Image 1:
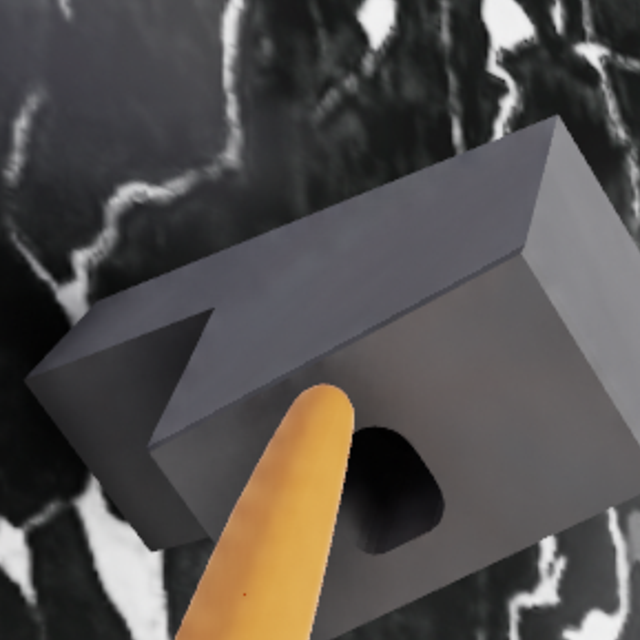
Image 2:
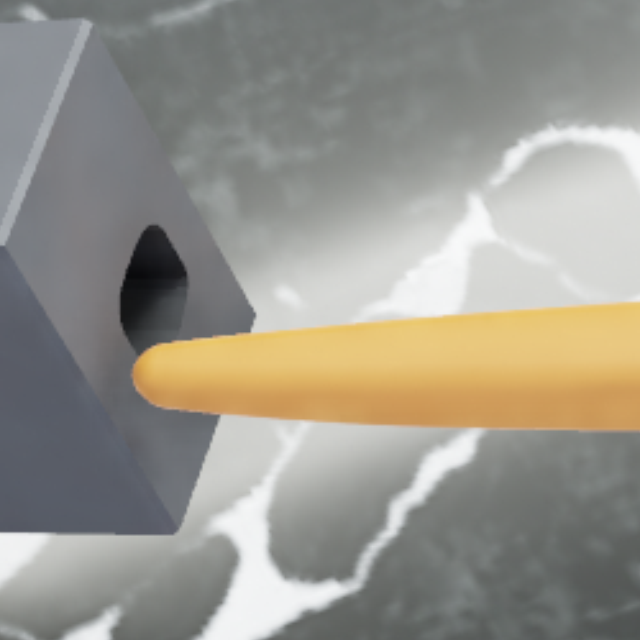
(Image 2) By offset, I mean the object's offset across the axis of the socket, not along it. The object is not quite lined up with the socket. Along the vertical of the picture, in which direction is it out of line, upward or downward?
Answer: Downward
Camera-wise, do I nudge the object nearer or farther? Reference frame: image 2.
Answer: farther
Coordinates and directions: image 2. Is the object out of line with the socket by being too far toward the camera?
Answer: Yes
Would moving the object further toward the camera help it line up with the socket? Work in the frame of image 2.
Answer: No
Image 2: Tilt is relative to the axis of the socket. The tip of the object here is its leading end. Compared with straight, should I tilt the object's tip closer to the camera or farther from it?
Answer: Farther from the camera.
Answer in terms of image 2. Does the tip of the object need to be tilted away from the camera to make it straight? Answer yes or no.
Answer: yes
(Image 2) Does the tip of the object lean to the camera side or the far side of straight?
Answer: It leans to the camera side, by 9°.
